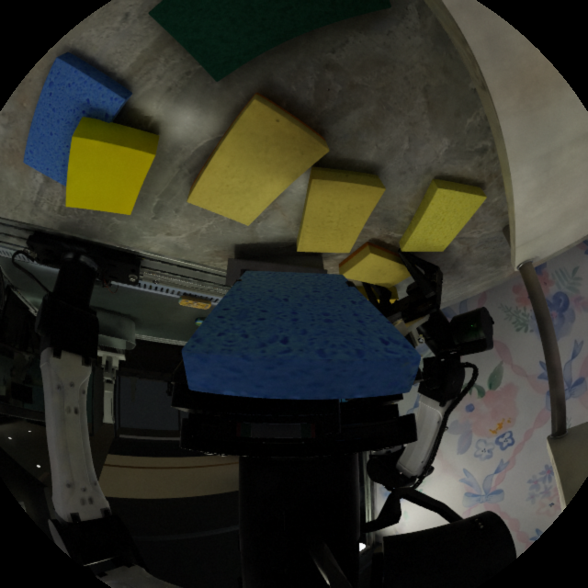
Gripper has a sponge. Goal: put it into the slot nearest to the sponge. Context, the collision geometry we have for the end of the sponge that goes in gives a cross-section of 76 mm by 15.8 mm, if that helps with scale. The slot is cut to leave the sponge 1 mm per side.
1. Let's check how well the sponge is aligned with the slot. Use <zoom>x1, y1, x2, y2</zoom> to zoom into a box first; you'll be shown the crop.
<zoom>150, 160, 400, 410</zoom>
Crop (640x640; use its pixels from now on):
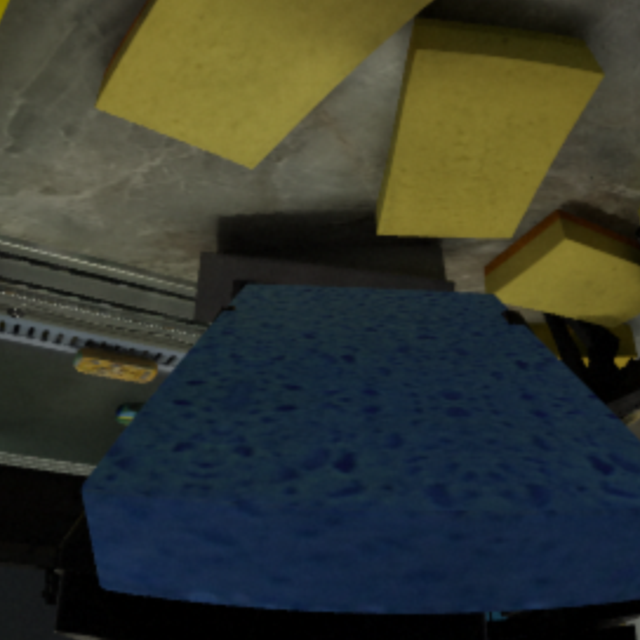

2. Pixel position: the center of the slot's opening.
(310,306)

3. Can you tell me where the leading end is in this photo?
(370,312)

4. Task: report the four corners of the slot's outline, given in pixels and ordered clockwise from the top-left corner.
(233,278), (393,297), (388,334), (229,314)

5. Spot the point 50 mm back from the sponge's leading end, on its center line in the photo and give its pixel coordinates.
(376,366)

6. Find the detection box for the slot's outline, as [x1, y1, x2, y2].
[229, 278, 393, 334]

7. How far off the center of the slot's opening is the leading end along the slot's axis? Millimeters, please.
Hard to tell when looking along the axis: roughly 88 to 119 mm. A side view would help.

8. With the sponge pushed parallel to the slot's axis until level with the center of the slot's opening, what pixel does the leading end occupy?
(368,300)

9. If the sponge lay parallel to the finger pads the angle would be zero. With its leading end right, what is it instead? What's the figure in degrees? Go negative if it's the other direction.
1

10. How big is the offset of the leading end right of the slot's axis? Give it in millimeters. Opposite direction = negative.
27.7

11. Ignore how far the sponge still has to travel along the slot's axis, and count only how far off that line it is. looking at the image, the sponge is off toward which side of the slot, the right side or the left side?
the right side

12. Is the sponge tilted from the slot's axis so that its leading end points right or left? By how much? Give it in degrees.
left, 1°

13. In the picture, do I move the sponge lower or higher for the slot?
Move it lower in the picture.

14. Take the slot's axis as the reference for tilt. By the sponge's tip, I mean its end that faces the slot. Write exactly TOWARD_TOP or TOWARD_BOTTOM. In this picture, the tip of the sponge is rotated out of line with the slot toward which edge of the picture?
TOWARD_TOP

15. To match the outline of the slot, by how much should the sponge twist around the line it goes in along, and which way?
Clockwise, 5°.

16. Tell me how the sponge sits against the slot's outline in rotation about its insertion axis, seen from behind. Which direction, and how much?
Counterclockwise, 5 degrees
